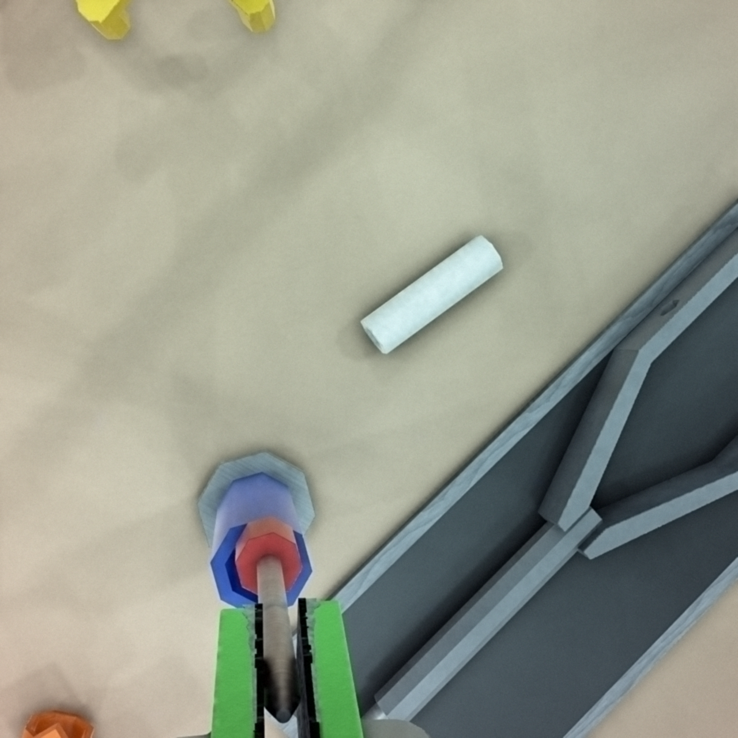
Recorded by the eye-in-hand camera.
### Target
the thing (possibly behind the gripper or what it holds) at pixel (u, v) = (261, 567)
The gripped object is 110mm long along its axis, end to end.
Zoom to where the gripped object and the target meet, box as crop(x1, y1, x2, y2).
crop(150, 430, 330, 610)
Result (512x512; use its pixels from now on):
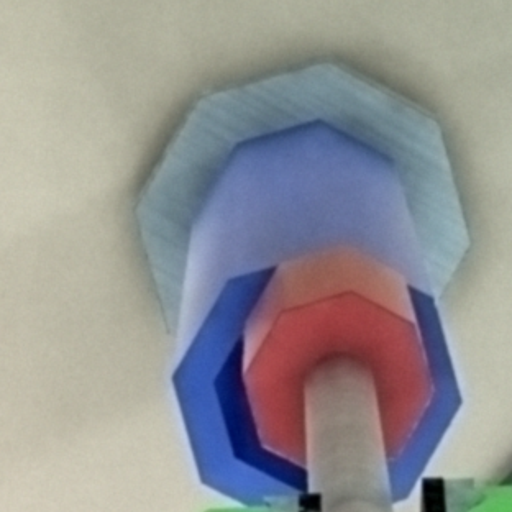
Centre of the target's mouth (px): (318, 391)
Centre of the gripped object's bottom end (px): (333, 330)
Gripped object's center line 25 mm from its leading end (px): (340, 397)
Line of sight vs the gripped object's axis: 15.2 degrees
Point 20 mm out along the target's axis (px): (323, 451)
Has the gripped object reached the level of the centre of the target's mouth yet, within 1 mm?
Yes
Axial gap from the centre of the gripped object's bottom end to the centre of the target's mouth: 0.3 mm
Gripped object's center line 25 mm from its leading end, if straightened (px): (342, 400)
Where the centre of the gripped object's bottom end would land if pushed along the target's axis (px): (333, 329)
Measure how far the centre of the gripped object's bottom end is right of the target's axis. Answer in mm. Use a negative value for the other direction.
2.3
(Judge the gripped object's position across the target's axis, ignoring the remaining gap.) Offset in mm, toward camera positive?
6.7 mm
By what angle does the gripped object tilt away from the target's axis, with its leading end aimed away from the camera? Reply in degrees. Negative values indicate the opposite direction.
0.8
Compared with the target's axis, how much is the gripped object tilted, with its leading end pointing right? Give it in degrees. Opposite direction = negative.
0.3
